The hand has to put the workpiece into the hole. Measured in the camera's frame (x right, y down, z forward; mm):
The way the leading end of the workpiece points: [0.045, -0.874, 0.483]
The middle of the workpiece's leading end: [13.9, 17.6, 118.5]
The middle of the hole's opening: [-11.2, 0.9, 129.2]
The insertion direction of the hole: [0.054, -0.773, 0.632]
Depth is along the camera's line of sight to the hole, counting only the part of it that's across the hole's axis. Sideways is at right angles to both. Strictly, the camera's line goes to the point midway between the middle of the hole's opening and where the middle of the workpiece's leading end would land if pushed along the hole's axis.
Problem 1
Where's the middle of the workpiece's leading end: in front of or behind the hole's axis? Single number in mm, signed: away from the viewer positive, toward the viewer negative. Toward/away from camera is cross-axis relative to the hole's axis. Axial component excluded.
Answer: +1.7
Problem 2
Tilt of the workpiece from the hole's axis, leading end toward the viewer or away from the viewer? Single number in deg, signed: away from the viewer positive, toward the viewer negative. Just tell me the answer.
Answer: -10
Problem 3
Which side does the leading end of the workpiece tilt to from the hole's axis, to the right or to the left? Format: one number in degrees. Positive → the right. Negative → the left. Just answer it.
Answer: -1
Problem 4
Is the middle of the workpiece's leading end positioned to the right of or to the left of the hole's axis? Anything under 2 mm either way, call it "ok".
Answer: right
